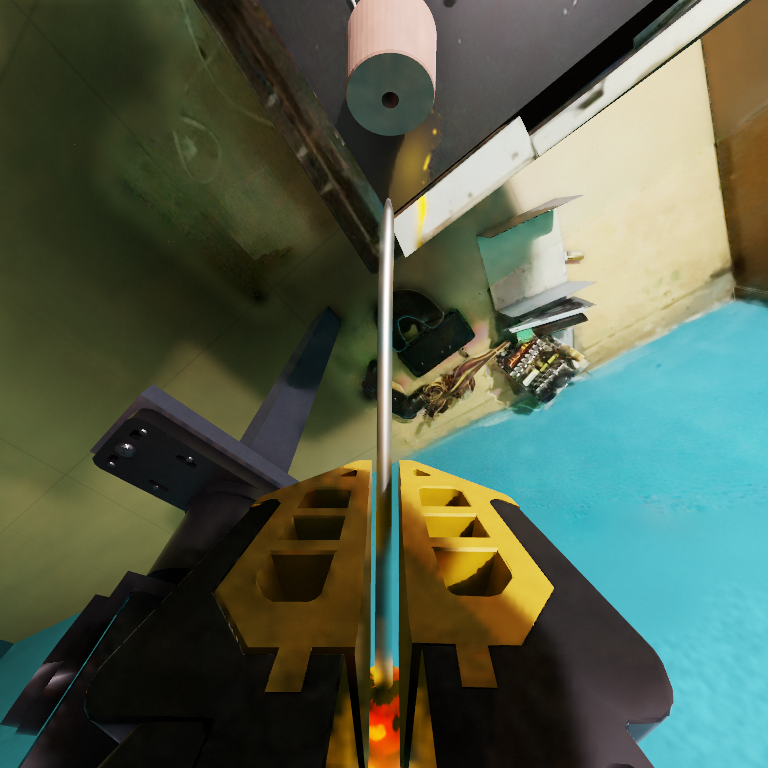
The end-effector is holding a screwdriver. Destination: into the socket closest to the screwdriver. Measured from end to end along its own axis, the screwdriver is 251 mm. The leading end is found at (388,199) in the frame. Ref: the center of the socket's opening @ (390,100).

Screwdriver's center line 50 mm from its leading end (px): (386,342)
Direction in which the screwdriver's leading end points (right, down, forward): [0.01, -1.00, 0.10]
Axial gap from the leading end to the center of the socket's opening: 32.6 mm
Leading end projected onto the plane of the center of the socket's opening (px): (390,100)

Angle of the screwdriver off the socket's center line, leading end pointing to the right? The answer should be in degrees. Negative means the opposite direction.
-0.3

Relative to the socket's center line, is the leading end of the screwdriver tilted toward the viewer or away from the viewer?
Away

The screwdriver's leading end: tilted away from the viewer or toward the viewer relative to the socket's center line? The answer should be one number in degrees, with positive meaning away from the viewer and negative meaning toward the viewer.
8.3
